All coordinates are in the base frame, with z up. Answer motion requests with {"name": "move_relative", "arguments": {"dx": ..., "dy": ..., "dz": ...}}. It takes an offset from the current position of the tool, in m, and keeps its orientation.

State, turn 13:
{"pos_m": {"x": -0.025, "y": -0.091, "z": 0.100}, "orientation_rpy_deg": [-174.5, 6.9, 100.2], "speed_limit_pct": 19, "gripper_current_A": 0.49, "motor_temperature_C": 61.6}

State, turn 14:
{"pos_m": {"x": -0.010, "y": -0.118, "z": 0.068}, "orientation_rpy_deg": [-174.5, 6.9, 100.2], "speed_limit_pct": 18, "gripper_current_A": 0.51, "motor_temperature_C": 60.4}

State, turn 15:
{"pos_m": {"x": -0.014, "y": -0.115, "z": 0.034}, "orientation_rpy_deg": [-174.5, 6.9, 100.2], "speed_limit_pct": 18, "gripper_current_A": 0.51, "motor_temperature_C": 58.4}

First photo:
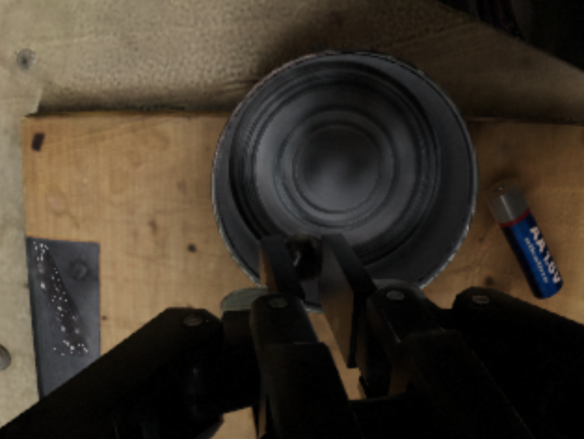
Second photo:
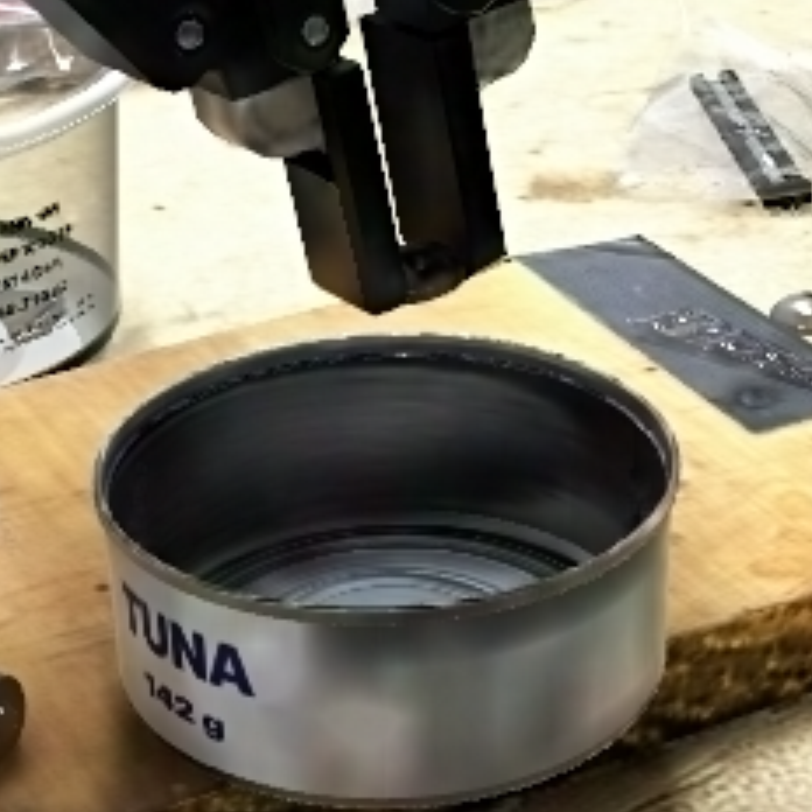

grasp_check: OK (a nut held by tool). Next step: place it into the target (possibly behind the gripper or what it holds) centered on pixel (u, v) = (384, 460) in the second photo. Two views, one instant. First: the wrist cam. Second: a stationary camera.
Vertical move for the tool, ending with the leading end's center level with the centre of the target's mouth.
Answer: {"name": "move_relative", "arguments": {"dx": 0.000, "dy": 0.000, "dz": -0.018}}
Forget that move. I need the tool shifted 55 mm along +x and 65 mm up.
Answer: {"name": "move_relative", "arguments": {"dx": 0.055, "dy": 0.000, "dz": 0.065}}
